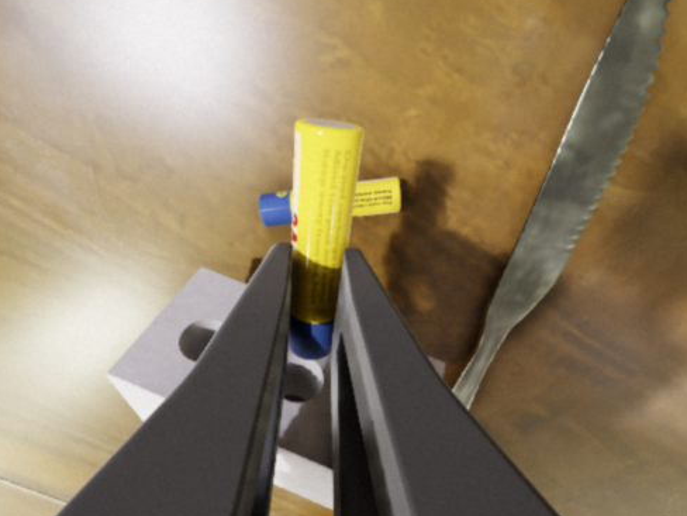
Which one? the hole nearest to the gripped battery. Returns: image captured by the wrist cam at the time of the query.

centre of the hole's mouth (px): (297, 377)
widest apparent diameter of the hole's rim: 52 px
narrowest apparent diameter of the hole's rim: 47 px
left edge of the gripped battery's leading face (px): (288, 345)
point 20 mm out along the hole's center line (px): (305, 335)
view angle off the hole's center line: 26.3°
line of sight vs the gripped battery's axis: 48.4°
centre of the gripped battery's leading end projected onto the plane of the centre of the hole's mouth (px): (304, 377)
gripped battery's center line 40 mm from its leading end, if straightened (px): (346, 190)
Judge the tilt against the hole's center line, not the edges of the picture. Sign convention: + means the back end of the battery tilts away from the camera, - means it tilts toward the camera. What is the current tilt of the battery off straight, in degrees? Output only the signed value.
+16.7
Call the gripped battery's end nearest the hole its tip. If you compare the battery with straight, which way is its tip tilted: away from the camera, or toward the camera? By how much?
Toward the camera, 16.7 degrees
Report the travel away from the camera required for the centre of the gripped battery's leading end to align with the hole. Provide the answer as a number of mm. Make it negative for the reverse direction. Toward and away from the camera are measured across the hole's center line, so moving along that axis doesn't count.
-0.5
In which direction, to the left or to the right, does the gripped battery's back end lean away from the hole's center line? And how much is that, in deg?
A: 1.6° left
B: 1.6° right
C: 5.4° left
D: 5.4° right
C
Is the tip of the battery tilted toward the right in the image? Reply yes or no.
yes
